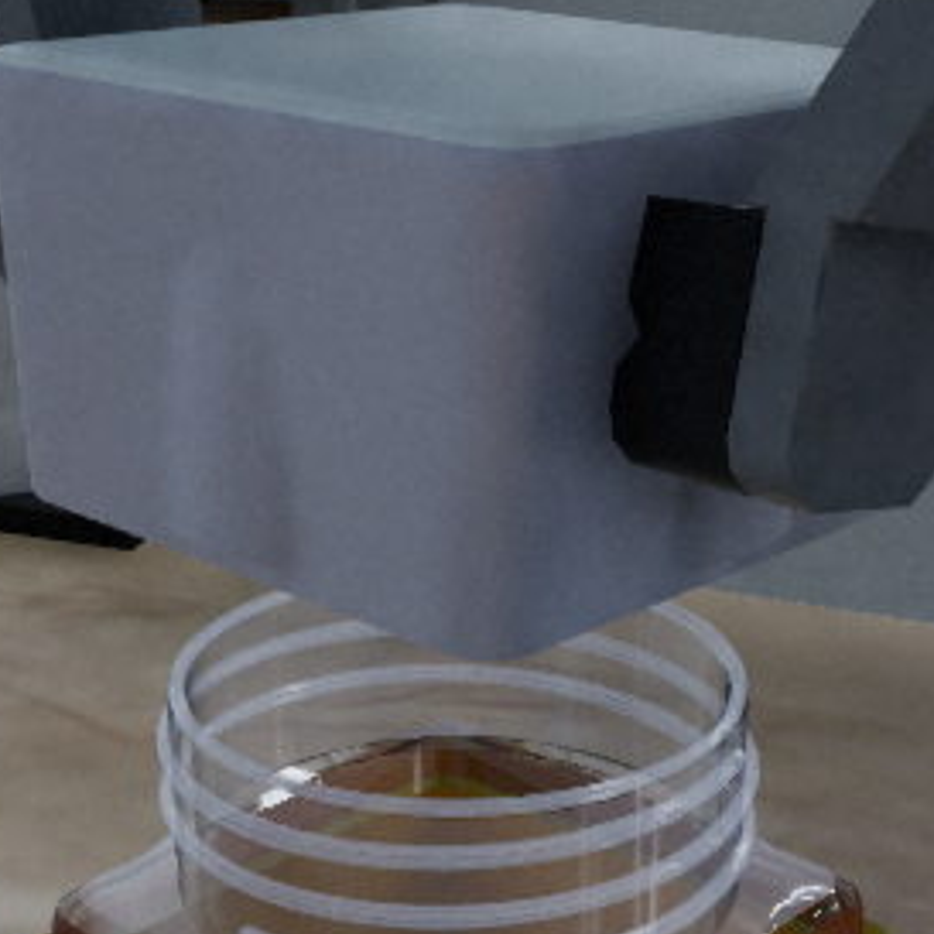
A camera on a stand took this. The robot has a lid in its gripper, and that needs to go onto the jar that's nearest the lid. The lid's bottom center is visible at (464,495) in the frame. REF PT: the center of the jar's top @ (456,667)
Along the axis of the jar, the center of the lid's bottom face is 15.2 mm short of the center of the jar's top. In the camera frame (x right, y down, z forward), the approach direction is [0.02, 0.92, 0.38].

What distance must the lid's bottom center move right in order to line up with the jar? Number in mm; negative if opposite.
-0.7
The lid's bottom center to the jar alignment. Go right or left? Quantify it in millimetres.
left, 0.7 mm
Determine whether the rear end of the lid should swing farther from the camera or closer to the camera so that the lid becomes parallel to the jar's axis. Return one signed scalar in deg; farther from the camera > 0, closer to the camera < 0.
-2
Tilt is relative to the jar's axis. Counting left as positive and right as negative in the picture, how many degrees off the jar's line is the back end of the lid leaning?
-2°
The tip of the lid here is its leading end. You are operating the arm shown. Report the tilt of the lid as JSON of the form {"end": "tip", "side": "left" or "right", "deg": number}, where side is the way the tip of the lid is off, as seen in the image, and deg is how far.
{"end": "tip", "side": "left", "deg": 2}
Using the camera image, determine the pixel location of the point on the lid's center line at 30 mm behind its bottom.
(476,118)
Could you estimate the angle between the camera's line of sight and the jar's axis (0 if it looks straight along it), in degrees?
65°
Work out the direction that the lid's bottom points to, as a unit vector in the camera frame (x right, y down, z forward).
[-0.02, 0.94, 0.35]
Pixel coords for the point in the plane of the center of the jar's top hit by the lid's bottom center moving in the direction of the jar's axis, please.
(465,668)
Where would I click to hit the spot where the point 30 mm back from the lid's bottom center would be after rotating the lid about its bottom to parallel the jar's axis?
(462,120)
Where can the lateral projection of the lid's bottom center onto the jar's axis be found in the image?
(455,495)
